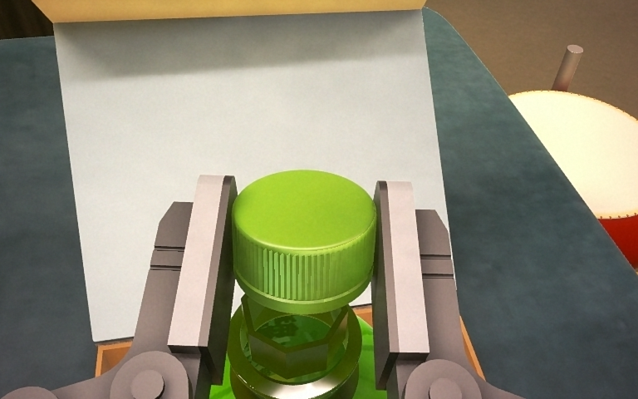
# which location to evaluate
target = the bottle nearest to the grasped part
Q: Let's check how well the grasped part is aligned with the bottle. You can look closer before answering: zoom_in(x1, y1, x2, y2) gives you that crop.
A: zoom_in(170, 129, 440, 399)
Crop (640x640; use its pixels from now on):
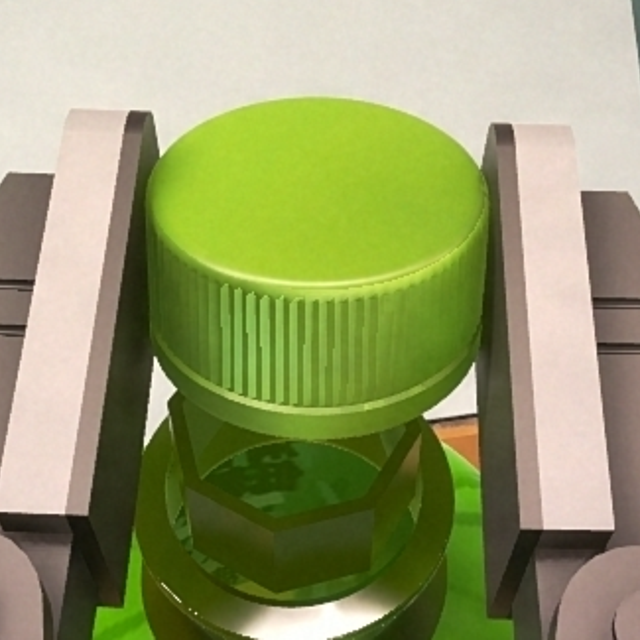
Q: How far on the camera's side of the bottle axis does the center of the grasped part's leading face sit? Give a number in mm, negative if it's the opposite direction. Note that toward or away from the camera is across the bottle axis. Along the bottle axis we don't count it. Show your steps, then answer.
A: Lower end at [316, 321], bottle at [293, 416]
Gap along the axis ≈ 12.2 mm
Pushed straight on, it lands at [315, 396]
Its miss has a component of 20.2 px away from the camera
Scale that way ≈ 8.66 px/mm
Offset = 20.2 / 8.66 = 2.3 mm
Final answer: -2.3
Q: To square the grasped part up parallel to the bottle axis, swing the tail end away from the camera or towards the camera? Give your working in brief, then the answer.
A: Lower end at [316, 321]
10 mm back along its center line: [317, 234]
If it were straight, that would be at [317, 251]
The difference has a component of 18.6 px away from the camera
At about 8.76 px/mm, that's 18.6 / 8.76 = 2.1 mm
Its tail end leans asin(2.1 / 10) = 12° that way, so its lower end points towards the camera
Final answer: Towards
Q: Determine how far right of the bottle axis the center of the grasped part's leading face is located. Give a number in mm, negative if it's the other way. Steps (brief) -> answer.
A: Lower end at [316, 321], bottle at [293, 416]
Gap along the axis ≈ 12.2 mm
Pushed straight on, it lands at [315, 396]
Its miss has a component of 21.5 px right
Scale that way ≈ 10.24 px/mm
Offset = 21.5 / 10.24 = 2.1 mm
Final answer: +2.1
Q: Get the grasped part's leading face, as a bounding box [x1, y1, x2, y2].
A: [150, 224, 480, 440]
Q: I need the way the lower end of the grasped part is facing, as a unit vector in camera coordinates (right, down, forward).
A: [-0.02, 0.83, 0.56]
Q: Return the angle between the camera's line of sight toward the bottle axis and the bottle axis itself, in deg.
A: 33°
